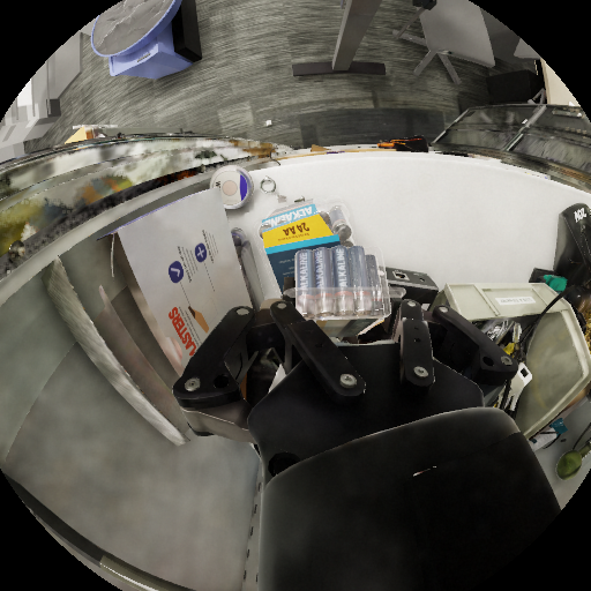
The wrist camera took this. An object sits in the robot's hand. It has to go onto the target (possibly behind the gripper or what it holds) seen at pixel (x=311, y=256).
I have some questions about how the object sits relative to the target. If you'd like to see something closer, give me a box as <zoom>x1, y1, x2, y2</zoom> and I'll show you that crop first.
<zoom>220, 170, 480, 430</zoom>
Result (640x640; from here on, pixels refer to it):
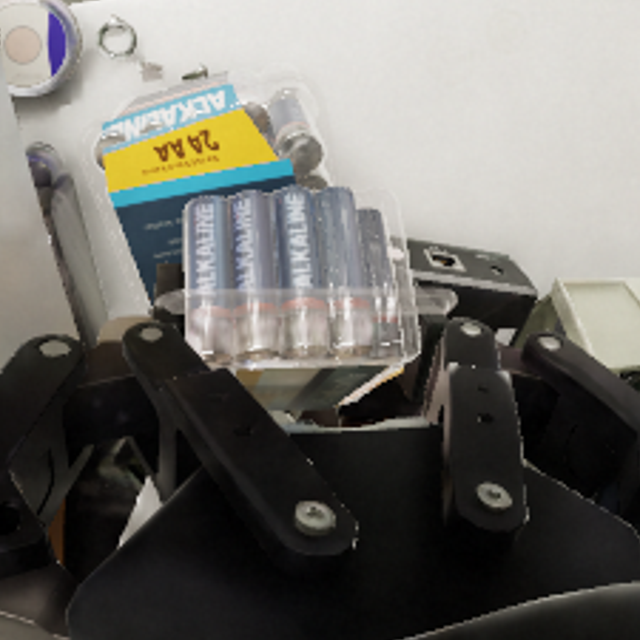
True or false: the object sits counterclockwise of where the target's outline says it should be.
False.
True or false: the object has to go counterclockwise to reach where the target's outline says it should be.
True.
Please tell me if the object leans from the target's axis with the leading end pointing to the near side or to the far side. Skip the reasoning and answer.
Near side
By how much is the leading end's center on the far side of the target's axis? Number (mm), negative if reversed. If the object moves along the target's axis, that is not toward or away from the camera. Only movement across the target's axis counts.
-1.3
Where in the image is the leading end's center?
x=279, y=241
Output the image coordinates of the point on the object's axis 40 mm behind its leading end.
x=288, y=376
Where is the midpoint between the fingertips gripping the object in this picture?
x=277, y=292
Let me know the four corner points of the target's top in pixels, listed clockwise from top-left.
x=86, y=142, x=311, y=86, x=346, y=282, x=154, y=319
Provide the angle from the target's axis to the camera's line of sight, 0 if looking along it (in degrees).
26°
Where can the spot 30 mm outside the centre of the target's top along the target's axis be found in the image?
x=224, y=259
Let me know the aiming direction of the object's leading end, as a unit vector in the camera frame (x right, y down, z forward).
[-0.01, -0.94, 0.33]
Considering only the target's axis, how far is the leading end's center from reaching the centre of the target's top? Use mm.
23.9 mm
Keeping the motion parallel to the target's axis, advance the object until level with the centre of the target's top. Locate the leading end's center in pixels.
x=274, y=207
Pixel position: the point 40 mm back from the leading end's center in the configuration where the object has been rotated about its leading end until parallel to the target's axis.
x=292, y=323
